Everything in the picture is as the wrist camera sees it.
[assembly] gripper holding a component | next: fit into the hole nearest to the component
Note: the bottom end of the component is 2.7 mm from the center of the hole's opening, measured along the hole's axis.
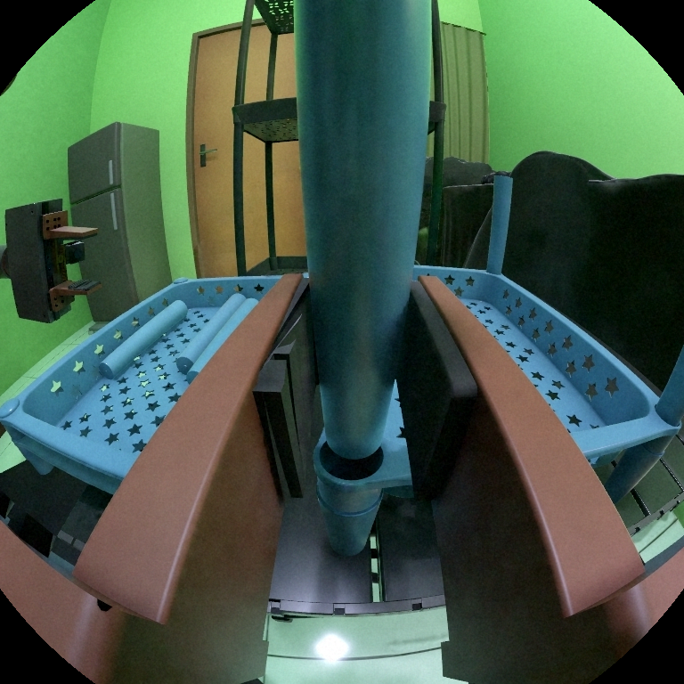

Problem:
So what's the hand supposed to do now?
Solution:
Swing the component's back end 11° further from the camera, pivoting on its leading end. Shift the component 0.7 mm to the left and 5.1 mm nearer to the camera. Then push it straight in.
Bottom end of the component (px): [354, 436]
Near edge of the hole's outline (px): [350, 479]
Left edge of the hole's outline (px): [319, 452]
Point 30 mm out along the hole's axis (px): [353, 373]
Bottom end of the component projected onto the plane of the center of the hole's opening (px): [353, 442]
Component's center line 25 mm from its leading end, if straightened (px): [356, 369]
